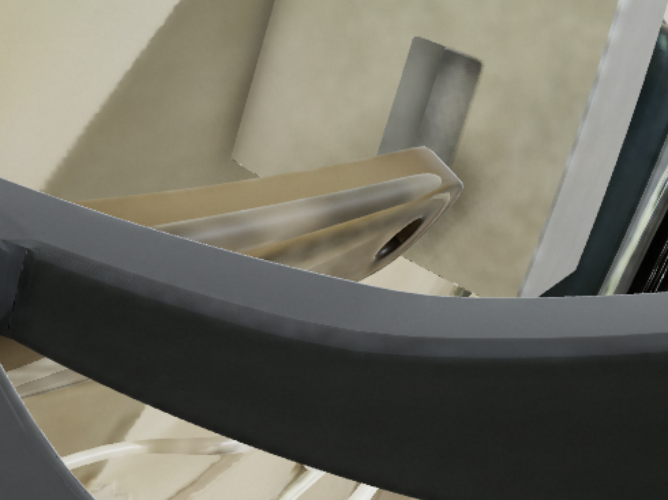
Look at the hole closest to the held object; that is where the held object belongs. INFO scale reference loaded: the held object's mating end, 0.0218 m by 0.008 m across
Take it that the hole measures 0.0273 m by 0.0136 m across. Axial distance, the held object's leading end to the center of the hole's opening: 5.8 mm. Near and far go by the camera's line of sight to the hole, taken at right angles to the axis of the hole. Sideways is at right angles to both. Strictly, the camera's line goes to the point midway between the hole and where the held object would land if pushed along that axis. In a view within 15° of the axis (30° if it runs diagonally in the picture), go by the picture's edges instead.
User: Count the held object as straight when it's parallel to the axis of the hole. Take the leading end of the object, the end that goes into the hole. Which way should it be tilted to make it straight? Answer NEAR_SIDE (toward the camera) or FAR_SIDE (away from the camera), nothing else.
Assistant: NEAR_SIDE
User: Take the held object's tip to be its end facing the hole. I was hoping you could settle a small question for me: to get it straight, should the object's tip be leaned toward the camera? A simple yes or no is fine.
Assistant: Yes
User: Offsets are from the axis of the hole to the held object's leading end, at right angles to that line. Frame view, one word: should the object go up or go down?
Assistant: up
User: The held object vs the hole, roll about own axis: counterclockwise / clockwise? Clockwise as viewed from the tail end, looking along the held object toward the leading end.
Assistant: Clockwise
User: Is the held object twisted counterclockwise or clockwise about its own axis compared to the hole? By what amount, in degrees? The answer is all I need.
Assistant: 23 deg clockwise
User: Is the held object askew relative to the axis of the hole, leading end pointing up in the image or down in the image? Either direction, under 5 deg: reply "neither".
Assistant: neither
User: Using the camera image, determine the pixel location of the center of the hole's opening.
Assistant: (423, 126)
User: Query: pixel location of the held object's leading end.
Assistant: (418, 206)
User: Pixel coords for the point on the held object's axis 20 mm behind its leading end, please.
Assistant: (356, 224)
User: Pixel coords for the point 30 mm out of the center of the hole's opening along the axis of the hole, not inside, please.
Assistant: (310, 139)
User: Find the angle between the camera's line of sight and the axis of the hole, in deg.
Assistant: 30
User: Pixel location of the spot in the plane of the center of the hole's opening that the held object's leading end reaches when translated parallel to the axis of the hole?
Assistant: (436, 201)
